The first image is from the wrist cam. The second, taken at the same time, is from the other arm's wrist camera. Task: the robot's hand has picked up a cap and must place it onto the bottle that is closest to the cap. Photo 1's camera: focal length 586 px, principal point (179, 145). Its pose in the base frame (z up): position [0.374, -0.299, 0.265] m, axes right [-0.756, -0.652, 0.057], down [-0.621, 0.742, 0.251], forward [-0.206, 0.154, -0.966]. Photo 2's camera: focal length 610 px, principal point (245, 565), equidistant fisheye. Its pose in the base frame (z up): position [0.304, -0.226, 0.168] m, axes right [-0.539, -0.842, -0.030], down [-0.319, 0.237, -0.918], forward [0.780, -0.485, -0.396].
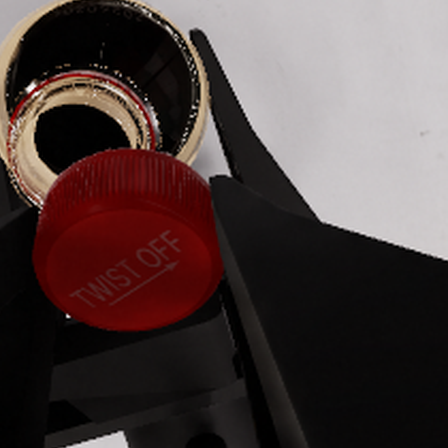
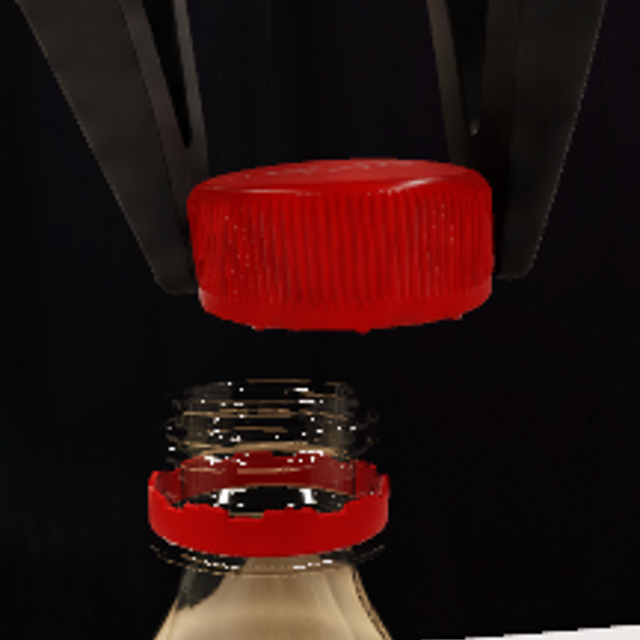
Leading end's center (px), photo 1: (131, 219)
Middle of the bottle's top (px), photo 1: (75, 162)
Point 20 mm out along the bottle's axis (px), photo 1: (60, 199)
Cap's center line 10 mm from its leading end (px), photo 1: (130, 261)
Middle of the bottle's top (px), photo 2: (266, 388)
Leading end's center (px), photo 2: (345, 286)
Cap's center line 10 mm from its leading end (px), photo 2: (338, 193)
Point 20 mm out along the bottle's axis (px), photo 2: (261, 224)
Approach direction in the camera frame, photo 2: [0.03, 0.92, 0.40]
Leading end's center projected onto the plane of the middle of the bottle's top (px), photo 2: (345, 397)
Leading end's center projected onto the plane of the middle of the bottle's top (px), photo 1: (132, 196)

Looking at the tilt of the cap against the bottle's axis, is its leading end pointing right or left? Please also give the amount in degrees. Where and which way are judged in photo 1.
4.0 degrees left

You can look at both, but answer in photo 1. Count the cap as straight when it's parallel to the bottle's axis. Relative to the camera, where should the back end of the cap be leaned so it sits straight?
Toward the camera

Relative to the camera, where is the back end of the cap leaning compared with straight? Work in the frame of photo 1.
Away from the camera

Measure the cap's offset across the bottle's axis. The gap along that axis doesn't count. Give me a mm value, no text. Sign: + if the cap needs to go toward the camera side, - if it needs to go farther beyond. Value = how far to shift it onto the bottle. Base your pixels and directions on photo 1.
4

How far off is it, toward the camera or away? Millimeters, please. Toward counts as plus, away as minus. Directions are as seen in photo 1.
-4 mm
